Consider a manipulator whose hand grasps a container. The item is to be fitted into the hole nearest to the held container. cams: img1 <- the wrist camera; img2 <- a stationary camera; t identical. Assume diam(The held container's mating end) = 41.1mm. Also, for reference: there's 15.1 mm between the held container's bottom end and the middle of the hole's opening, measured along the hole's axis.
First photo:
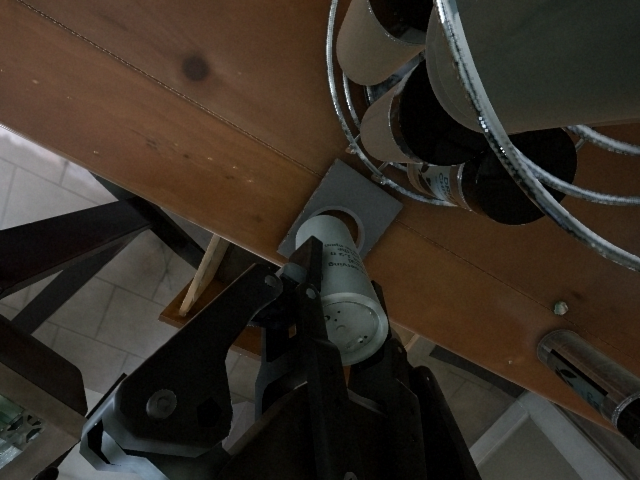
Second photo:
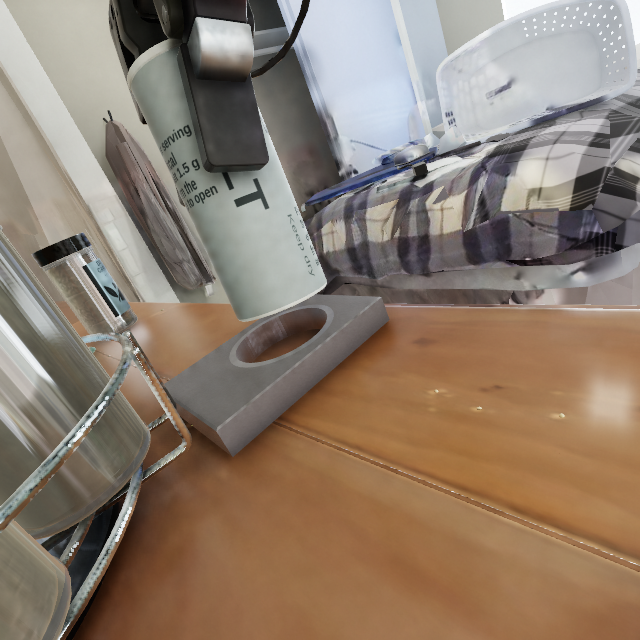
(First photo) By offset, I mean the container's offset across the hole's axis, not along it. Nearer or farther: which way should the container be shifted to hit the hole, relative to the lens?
Farther
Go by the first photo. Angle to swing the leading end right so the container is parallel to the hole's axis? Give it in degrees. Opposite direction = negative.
0
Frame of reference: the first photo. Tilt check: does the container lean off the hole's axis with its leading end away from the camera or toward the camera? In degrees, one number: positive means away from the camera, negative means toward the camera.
-9
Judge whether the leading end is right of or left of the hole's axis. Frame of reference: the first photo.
Left
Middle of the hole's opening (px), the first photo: (333,236)
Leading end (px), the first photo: (323,239)
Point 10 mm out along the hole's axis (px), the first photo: (334,240)
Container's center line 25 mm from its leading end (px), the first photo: (326,256)
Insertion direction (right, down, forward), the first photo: [-0.04, -0.30, 0.95]
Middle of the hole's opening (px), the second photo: (281,333)
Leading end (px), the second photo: (283,301)
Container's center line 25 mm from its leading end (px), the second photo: (259,246)
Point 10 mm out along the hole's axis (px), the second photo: (271,314)
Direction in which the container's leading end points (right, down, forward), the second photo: [0.37, 0.90, 0.23]
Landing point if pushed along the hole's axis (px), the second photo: (297,331)
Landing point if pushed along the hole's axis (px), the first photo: (322,234)
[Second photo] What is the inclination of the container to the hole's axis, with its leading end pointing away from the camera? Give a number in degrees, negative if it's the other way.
-9
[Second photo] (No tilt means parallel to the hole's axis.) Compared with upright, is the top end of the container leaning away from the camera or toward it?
away
